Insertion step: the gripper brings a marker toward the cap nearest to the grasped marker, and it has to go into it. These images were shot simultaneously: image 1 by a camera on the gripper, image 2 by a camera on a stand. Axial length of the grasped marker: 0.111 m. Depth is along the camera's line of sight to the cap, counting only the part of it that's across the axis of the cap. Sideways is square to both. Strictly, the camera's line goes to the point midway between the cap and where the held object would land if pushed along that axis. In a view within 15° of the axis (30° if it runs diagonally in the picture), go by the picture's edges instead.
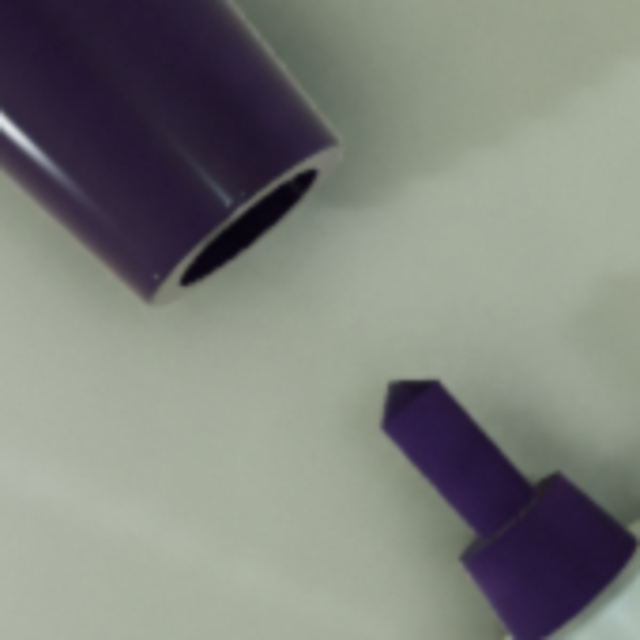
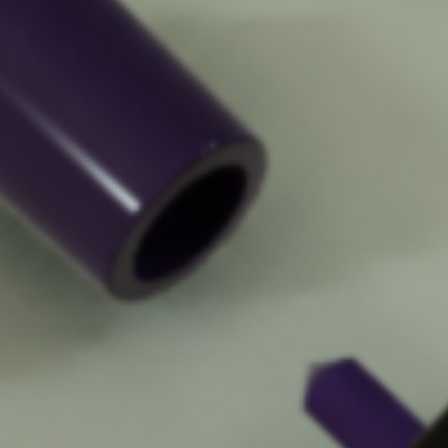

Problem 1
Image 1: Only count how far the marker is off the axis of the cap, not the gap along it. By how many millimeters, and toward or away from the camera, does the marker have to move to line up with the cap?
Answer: 1.7 mm toward the camera.
